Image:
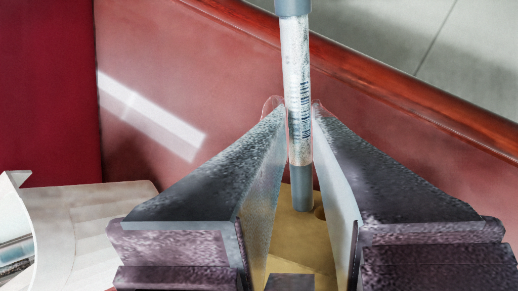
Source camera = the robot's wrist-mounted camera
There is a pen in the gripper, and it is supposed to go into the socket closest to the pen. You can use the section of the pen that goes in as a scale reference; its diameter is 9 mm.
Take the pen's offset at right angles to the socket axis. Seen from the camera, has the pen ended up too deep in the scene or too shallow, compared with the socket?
Too deep

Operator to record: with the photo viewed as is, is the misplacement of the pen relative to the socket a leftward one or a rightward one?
Leftward

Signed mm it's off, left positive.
9.9 mm

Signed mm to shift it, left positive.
-9.9 mm
